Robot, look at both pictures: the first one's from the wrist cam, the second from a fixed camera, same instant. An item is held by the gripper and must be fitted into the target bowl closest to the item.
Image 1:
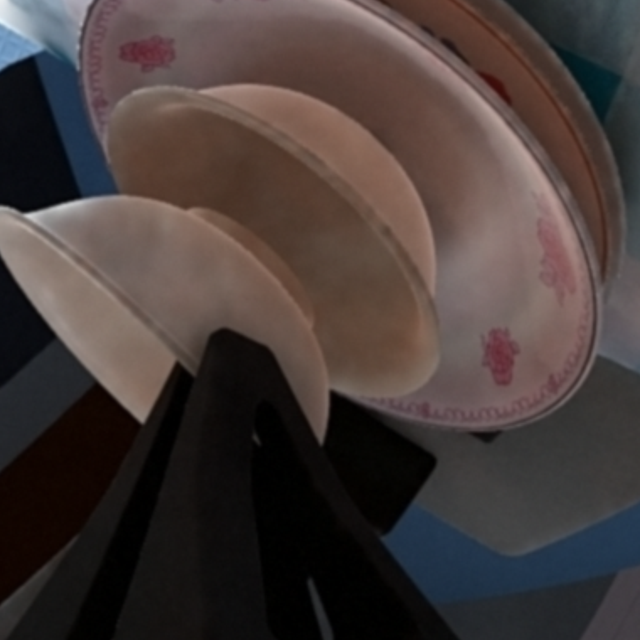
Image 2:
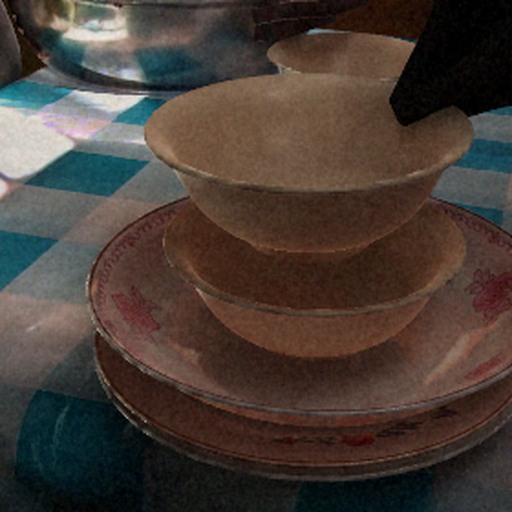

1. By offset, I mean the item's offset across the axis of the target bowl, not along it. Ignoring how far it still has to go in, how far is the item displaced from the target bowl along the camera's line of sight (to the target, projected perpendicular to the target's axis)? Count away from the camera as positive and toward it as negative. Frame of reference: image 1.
+4 mm
